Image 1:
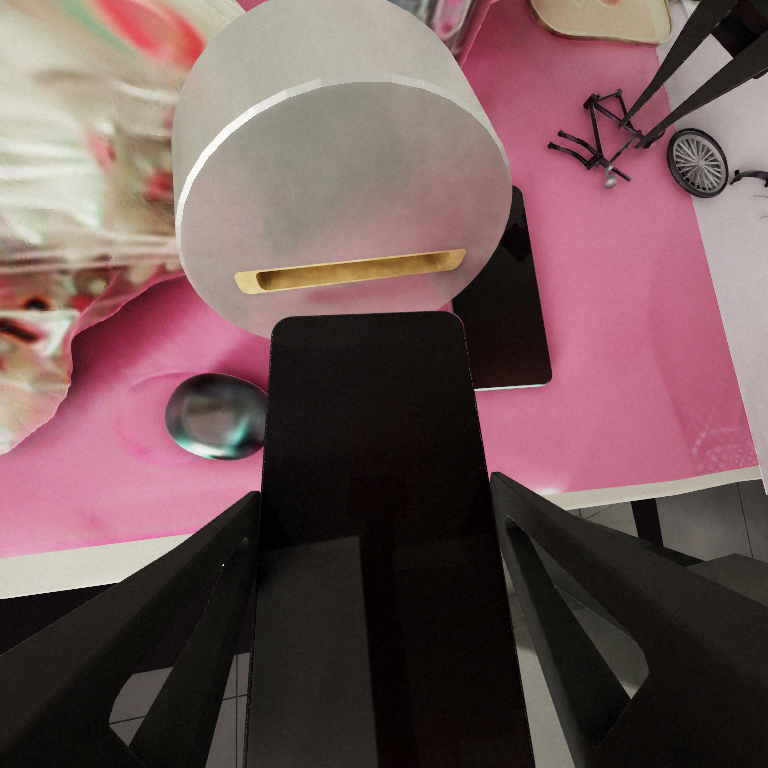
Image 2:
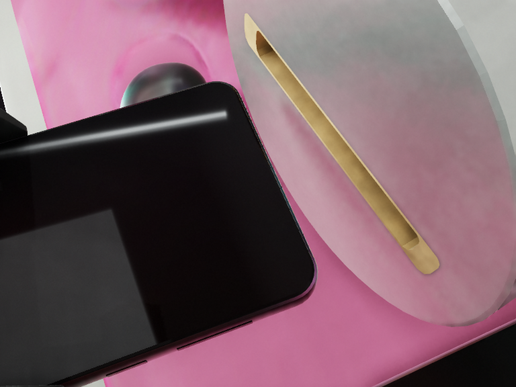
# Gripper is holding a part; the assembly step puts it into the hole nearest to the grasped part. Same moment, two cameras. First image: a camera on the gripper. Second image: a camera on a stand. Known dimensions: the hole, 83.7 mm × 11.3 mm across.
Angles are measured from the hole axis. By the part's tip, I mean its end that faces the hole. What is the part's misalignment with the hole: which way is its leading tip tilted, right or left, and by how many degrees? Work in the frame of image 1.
Right, 11 degrees
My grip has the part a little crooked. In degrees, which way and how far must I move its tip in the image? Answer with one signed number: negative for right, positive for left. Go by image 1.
11°
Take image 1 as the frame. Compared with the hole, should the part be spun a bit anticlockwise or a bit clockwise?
clockwise
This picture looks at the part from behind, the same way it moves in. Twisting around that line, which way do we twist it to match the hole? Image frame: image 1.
Clockwise.
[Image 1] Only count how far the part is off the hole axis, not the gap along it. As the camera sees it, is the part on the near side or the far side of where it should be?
the far side
